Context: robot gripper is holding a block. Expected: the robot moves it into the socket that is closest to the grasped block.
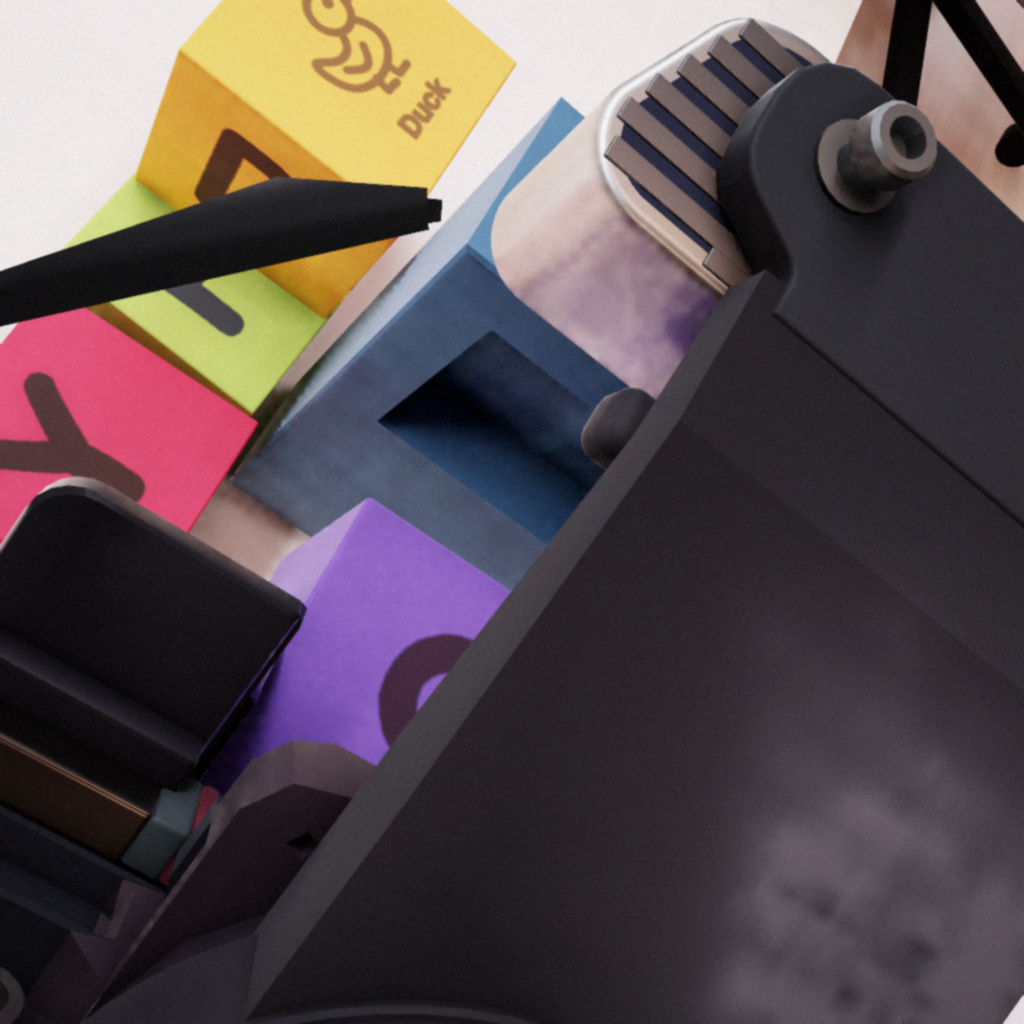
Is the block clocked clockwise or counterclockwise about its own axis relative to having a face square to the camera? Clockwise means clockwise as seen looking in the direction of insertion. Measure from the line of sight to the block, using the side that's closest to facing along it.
Clockwise

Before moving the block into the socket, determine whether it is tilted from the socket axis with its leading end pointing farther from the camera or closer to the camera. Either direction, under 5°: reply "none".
none

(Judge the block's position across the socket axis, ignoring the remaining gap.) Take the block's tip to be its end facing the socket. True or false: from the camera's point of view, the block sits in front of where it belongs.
False

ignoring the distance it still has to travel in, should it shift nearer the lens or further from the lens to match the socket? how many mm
nearer the lens, 6.7 mm

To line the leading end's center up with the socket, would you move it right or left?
Right

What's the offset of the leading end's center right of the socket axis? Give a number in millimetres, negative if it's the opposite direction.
-3.3

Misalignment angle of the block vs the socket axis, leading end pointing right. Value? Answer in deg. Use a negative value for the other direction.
-1

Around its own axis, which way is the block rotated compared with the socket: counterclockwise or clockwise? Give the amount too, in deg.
Counterclockwise, 1°

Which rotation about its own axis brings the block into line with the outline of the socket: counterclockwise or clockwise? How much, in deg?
Clockwise, 1°
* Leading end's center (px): (440, 605)
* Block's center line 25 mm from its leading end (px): (373, 731)
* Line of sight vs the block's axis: 72°
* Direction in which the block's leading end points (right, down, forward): [0.42, -0.81, 0.41]
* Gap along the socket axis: 30.7 mm
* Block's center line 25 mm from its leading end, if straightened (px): (372, 730)
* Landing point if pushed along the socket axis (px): (515, 469)
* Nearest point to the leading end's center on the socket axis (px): (463, 603)
